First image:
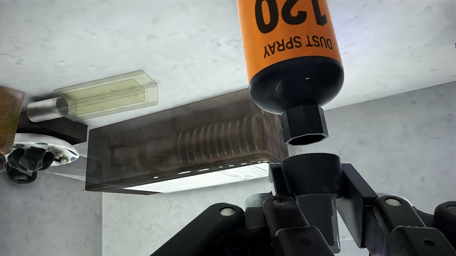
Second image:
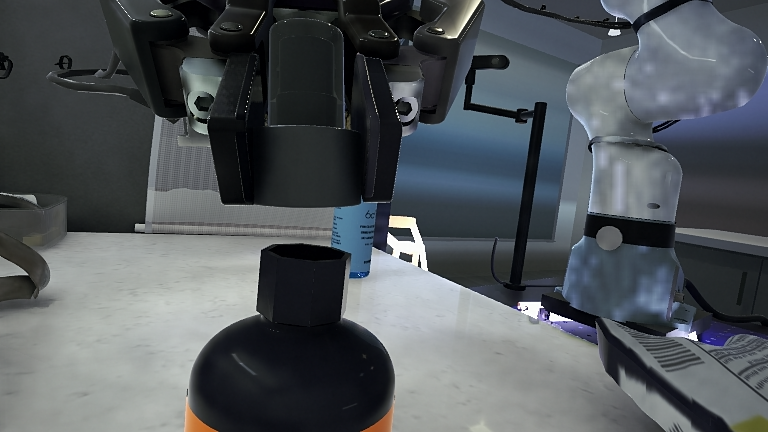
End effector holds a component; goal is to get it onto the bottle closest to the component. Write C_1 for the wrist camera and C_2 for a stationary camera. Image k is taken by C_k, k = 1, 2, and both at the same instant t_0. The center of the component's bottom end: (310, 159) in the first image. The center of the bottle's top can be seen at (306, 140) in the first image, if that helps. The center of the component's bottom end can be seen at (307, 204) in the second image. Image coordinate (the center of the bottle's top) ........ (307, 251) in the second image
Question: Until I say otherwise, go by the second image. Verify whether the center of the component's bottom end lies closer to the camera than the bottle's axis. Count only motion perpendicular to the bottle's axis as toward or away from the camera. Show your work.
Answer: The second image: leading end at (307, 204), bottle at (307, 251)
The first image: leading end at (310, 159), bottle at (306, 140)
Let g be the gap along the axis, d the offset away from the second image's camera, and s the offset to the right in the second image
s ≈ -1.1 mm
In the second image it looks 11.3 mm out along the axis: 0.98 g + 0.2 d = 11.3
In the first image it looks 9.2 mm out along the axis: 0.97 g - 0.24 d + 0.06 s = 9.2
Solving: g = 10.6 mm, d = 4.4 mm
So: No
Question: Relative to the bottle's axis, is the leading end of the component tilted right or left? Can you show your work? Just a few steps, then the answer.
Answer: Leading end at (307, 204)
30 mm back along its center line: (307, 75)
If it were straight, that would be at (318, 75)
The difference has a component of 11.6 px left
At about 4.4 px/mm, that's 11.6 / 4.4 = 2.6 mm
Its rear end leans asin(2.6 / 30) = 5° that way, so its leading end points right
So: Right
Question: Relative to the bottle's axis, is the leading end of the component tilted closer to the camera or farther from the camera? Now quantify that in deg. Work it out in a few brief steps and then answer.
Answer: Leading end at (307, 204)
30 mm back along its center line: (307, 75)
If it were straight, that would be at (318, 75)
The difference has a component of 0.6 px farther from the camera
At about 0.9 px/mm, that's 0.6 / 0.9 = 0.7 mm
Its rear end leans asin(0.7 / 30) = 1° that way, so its leading end points closer to the camera
So: Closer, 1 degree
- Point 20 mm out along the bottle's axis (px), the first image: (314, 181)
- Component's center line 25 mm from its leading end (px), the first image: (316, 216)
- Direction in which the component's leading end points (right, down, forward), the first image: [-0.02, -0.94, 0.34]
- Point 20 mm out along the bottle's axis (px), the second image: (315, 165)
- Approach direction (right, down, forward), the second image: [-0.11, 0.99, 0.10]
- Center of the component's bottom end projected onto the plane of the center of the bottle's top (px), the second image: (303, 247)
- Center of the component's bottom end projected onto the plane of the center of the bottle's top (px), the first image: (305, 137)
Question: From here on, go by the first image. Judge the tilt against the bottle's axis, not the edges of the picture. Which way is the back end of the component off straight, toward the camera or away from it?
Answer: Toward the camera, by 2°.
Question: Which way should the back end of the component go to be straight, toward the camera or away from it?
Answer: Away from the camera, by 2°.
